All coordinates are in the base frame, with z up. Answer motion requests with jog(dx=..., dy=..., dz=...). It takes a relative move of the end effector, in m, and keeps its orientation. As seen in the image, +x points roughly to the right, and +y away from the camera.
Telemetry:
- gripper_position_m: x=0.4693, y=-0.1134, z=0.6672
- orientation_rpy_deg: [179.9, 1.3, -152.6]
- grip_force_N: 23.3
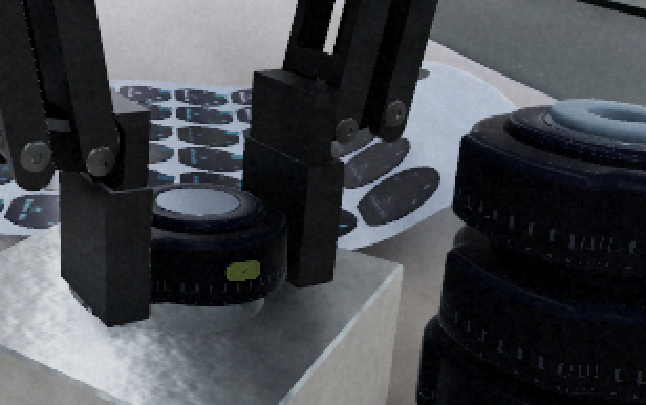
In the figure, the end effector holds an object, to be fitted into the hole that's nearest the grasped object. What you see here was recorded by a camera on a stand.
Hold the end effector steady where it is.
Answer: jog(dx=0.0000, dy=0.0000, dz=0.0000)
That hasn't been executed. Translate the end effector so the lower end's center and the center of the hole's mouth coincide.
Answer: jog(dx=-0.0041, dy=0.0014, dz=-0.0038)
